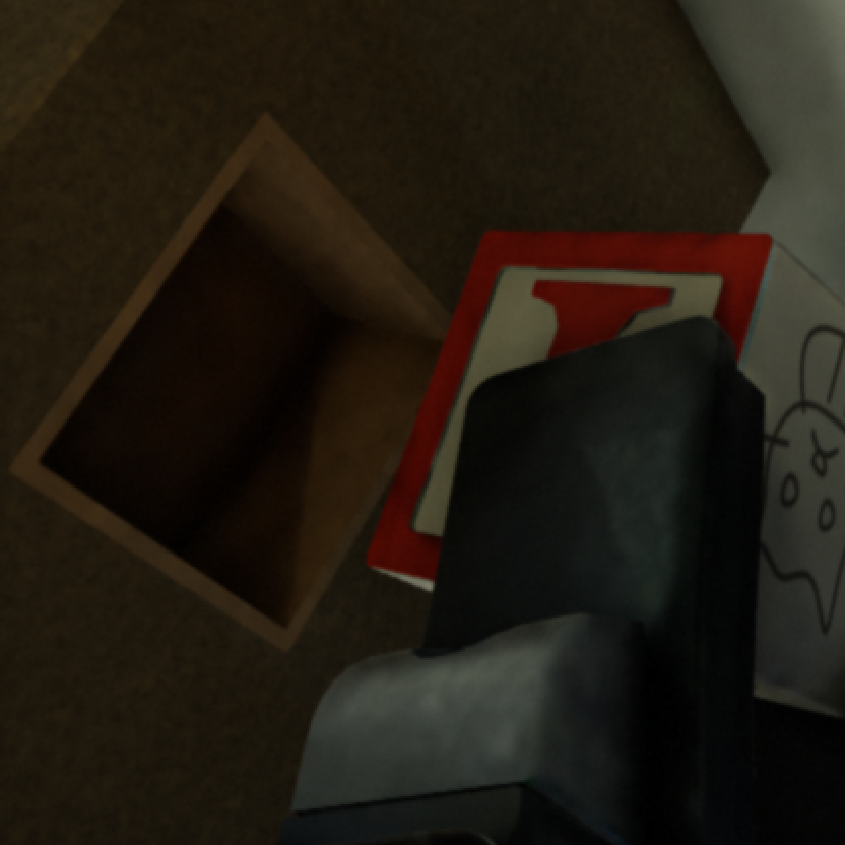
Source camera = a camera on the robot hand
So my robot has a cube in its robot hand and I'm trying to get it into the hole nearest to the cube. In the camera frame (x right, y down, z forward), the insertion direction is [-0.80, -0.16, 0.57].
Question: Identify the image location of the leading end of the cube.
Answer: (534, 452)
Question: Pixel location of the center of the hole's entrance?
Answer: (276, 394)
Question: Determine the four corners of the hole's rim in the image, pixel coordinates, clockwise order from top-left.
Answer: (266, 137), (457, 344), (286, 629), (35, 461)
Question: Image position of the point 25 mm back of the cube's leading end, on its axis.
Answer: (769, 485)
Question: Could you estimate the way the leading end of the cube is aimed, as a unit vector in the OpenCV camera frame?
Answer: [-0.79, -0.03, 0.61]
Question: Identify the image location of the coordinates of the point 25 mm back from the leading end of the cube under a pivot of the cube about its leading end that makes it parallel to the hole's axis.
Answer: (773, 523)
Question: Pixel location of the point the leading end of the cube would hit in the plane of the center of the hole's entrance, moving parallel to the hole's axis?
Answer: (410, 415)
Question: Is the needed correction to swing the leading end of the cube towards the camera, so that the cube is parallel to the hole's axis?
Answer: yes
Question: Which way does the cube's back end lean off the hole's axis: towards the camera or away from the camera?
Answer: towards
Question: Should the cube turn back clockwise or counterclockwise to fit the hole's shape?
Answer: clockwise
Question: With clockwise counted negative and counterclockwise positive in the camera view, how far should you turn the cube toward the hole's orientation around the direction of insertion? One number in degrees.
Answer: -10.4°
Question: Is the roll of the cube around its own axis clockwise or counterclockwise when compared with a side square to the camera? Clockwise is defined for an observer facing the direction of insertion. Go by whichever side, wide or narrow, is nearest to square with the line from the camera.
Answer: clockwise
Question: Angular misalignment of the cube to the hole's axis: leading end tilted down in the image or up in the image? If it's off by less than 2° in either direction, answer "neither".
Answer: down
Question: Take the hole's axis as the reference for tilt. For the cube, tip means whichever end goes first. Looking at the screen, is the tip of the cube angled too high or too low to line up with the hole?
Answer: Too low
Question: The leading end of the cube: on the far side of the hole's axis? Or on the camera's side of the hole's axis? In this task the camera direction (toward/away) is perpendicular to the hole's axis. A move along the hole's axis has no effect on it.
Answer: far side
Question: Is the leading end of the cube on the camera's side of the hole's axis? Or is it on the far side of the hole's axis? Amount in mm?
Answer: far side, 17 mm
